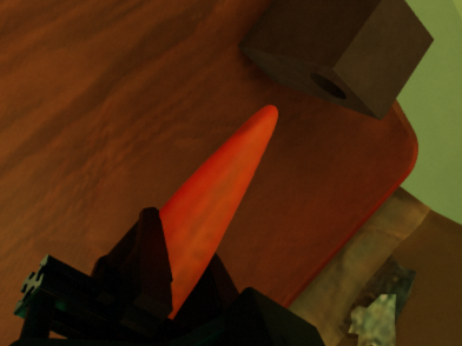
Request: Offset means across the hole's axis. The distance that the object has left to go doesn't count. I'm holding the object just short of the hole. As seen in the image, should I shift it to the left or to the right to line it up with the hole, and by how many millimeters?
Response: To the right, 12.9 mm
